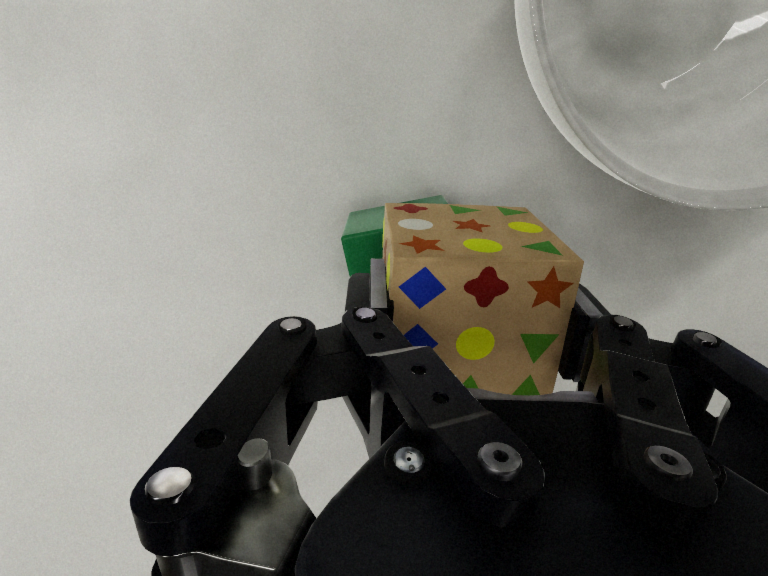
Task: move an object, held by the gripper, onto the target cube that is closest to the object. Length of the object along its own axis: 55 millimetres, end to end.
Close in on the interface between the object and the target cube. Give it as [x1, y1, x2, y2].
[200, 120, 580, 500]
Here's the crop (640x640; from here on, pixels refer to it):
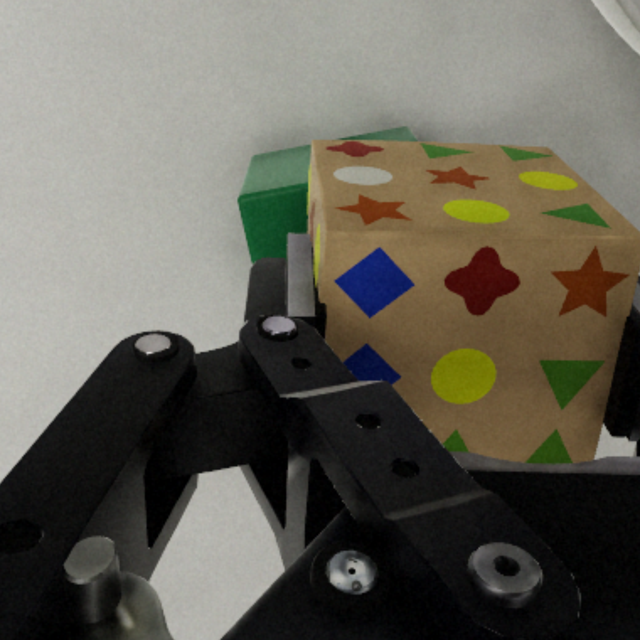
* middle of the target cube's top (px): (350, 271)
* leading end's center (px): (419, 249)
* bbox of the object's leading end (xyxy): [302, 135, 549, 348]
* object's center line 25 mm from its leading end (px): (437, 297)
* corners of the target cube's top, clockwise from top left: (234, 197), (434, 159), (459, 340), (275, 372)
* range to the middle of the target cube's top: 20.0 cm
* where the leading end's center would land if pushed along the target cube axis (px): (413, 236)
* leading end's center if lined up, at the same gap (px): (353, 285)
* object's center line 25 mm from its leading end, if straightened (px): (434, 288)
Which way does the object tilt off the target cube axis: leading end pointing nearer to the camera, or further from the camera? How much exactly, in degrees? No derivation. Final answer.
5° nearer
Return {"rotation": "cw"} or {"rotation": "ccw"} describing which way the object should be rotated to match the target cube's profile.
{"rotation": "ccw"}
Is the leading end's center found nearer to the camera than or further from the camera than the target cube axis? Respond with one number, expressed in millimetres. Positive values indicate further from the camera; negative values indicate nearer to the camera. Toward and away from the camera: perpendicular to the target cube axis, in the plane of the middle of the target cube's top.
-4.6
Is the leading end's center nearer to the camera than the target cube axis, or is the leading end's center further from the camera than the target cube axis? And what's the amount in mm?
4.6 mm nearer
